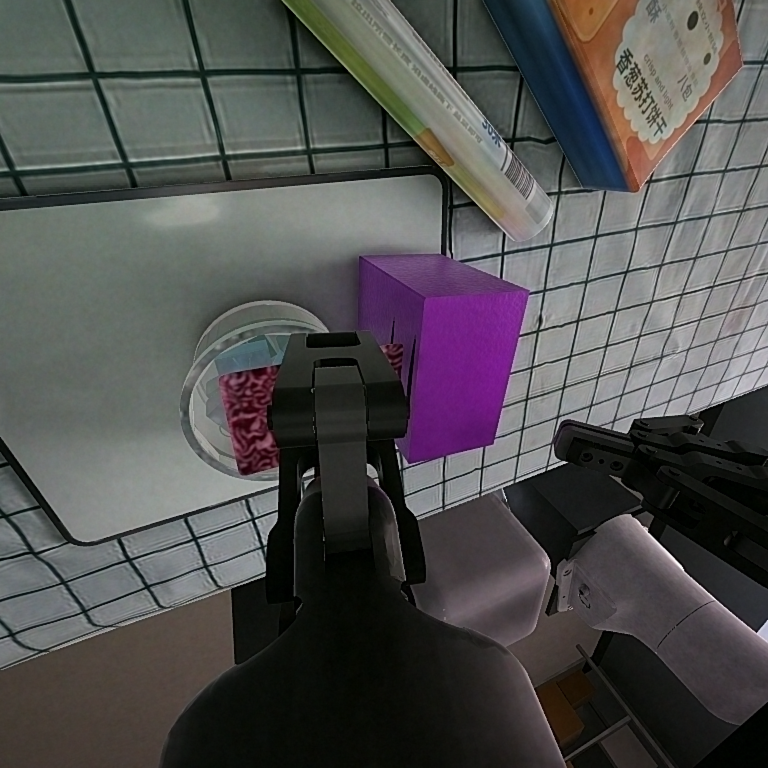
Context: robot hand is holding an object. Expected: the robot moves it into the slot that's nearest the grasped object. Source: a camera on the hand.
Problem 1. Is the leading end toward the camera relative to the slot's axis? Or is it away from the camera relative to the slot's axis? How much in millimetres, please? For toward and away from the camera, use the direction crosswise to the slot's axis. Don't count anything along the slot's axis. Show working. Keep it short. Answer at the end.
Leading end at x=400, y=389, slot at x=409, y=388
Gap along the axis ≈ 5.0 mm
Pushed straight in, it lands at x=409, y=388
Its miss has a component of 0.1 px away from the camera
Scale that way ≈ 0.74 px/mm
Offset = 0.1 / 0.74 = 0.1 mm
Final answer: Away, 0.1 mm
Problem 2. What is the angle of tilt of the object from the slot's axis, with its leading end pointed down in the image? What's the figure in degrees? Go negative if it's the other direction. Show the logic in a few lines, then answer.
Leading end at x=400, y=389
50 mm back along its center line: x=309, y=410
If it were straight, that would be at x=307, y=404
The difference has a component of 5.7 px down in the image
At about 2.05 px/mm, that's 5.7 / 2.05 = 2.8 mm
Its back end leans asin(2.8 / 50) = 3° that way, so its leading end points up in the image
Final answer: -3
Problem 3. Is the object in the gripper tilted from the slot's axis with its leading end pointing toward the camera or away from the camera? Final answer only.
Away
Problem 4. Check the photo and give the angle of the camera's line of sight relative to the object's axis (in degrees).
66°
